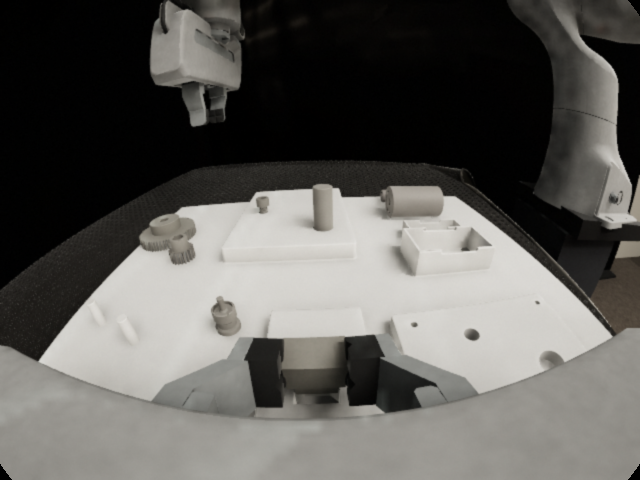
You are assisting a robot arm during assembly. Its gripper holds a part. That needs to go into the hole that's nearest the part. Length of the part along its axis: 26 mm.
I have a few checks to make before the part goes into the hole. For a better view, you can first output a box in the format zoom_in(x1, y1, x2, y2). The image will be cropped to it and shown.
zoom_in(260, 330, 360, 430)
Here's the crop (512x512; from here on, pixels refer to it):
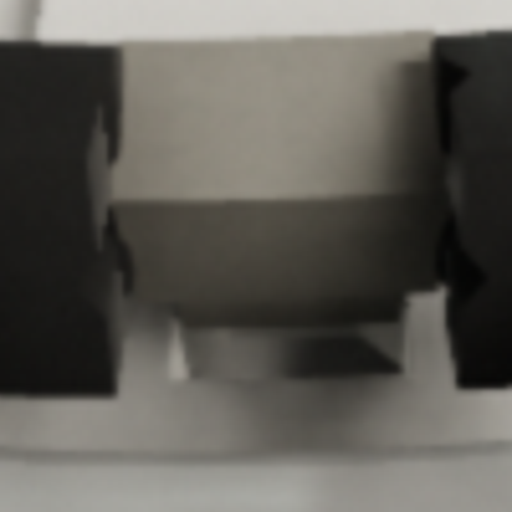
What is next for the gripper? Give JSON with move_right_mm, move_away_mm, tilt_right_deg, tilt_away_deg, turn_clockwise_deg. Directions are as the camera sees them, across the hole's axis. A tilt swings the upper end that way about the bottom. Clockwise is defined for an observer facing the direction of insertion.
{"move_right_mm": -0.2, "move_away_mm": -1.5, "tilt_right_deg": 0, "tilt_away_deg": 8, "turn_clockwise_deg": 0}
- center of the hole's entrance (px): x=290, y=325
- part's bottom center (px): x=289, y=281
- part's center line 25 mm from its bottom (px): x=278, y=121
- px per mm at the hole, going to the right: 12.7
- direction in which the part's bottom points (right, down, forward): [0.02, 0.82, 0.57]
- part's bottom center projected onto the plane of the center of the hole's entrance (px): x=291, y=309
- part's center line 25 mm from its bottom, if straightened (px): x=273, y=81
